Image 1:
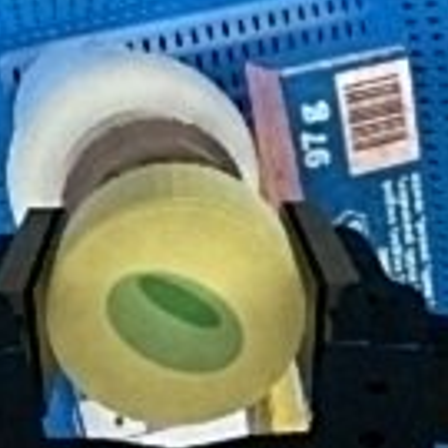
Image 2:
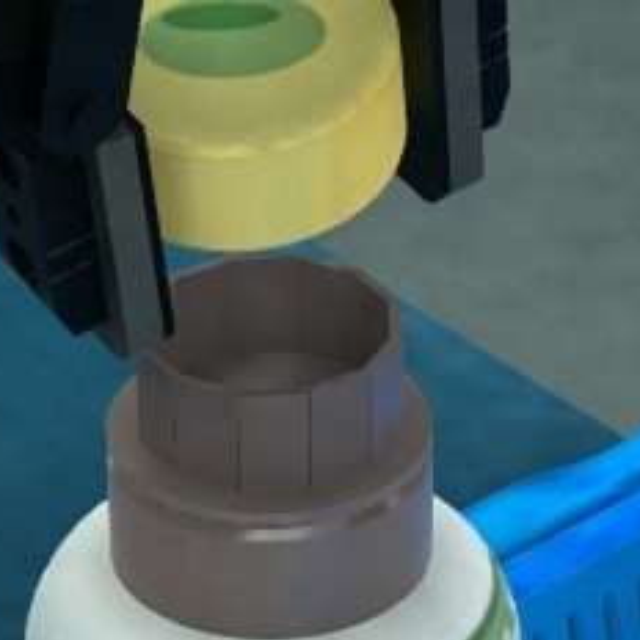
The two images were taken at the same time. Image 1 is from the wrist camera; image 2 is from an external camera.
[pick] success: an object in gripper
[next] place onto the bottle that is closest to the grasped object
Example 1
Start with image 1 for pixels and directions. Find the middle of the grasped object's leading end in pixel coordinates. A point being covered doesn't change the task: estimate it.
[174, 272]

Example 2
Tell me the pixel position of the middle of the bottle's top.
[167, 230]

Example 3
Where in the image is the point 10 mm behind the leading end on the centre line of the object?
[175, 299]

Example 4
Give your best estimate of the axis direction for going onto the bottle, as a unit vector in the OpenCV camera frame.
[-0.17, -0.13, 0.98]

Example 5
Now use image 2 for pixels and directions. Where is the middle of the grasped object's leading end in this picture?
[244, 144]

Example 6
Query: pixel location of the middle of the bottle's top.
[269, 322]

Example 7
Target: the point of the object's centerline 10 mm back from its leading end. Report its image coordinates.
[237, 84]

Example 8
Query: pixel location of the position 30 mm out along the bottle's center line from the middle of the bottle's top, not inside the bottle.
[265, 116]

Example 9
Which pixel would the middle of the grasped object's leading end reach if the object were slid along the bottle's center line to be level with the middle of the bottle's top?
[247, 331]

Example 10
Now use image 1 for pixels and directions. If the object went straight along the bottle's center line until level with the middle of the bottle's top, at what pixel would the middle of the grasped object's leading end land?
[151, 232]

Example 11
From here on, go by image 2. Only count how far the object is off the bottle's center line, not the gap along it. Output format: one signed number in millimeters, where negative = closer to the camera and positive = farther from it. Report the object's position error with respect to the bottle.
-2.0

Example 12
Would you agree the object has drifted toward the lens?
Yes

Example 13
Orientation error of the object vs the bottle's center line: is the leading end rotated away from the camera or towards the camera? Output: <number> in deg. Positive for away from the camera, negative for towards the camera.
12

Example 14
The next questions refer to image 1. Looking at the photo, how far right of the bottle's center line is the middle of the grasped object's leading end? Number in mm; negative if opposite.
-3.4

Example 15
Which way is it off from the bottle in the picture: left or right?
Left

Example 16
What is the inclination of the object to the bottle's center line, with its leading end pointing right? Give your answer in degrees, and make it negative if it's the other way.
9

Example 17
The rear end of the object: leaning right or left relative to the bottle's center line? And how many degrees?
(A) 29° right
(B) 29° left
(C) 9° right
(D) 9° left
D
